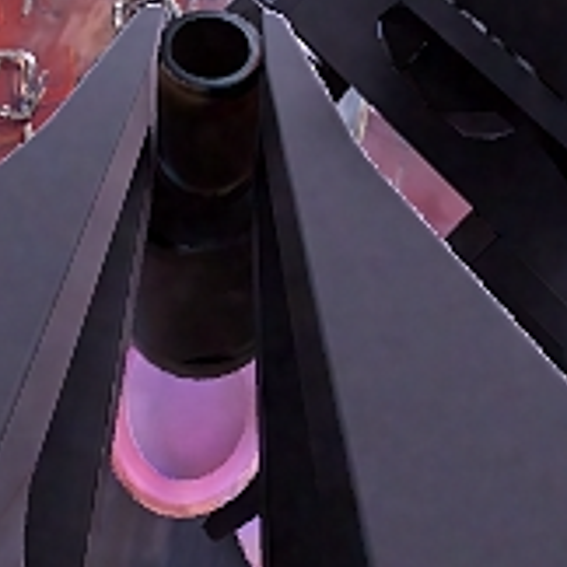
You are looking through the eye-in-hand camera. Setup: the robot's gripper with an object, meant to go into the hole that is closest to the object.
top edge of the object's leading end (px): [198, 203]
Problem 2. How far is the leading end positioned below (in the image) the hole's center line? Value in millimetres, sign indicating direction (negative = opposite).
-13.2
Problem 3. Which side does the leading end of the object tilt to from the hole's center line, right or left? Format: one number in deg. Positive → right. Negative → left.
-1
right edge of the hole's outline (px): [266, 394]
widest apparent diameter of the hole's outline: 204 px
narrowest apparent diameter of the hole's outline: 158 px
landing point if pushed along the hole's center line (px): [198, 302]
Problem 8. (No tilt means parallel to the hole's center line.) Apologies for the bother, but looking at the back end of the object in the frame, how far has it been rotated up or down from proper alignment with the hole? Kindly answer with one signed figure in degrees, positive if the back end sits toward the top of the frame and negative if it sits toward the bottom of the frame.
+22°
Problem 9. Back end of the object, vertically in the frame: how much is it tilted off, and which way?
22°, up
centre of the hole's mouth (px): [185, 394]
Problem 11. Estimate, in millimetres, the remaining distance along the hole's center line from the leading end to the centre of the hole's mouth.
Unclear when looking along the axis: roughly 20 to 38 mm. A side view would help.
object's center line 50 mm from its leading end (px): [209, 61]
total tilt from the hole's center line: 22°
